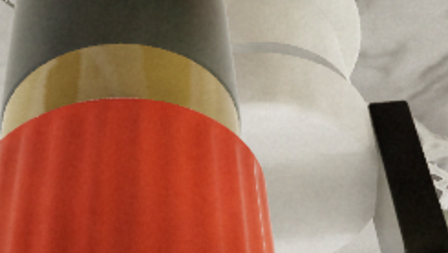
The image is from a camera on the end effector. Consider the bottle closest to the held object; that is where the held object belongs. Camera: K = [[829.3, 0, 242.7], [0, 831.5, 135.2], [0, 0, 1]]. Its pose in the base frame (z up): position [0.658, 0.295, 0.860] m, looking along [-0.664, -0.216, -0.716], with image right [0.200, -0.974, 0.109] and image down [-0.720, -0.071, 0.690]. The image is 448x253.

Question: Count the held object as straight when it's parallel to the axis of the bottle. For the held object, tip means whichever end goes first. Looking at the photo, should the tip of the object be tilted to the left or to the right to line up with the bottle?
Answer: To the left.

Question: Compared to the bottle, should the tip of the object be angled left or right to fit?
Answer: Left.

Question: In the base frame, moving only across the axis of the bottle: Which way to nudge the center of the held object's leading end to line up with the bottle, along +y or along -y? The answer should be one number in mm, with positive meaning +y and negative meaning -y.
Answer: -0.3

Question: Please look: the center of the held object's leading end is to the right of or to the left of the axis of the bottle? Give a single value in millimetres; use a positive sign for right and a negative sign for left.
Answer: -0.9

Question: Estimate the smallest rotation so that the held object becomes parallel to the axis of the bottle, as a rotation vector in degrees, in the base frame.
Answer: [3, 2, 0]

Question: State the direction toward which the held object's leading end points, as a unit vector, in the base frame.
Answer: [0.04, -0.05, -1.00]

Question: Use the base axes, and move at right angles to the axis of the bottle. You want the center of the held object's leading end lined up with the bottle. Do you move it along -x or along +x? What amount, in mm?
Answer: +x, 1.9 mm

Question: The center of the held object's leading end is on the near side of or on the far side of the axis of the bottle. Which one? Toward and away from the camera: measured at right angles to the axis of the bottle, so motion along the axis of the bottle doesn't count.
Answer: Far side

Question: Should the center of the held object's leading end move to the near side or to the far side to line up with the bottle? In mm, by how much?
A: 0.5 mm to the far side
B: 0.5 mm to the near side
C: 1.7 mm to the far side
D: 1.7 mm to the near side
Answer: D
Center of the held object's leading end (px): (250, 145)
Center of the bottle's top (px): (252, 127)
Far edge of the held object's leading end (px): (263, 221)
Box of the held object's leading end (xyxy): [126, 50, 373, 222]
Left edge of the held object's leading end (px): (128, 159)
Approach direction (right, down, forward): [-0.11, -0.69, 0.72]
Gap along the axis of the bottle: 3.0 mm
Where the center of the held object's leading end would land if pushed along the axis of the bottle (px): (248, 134)
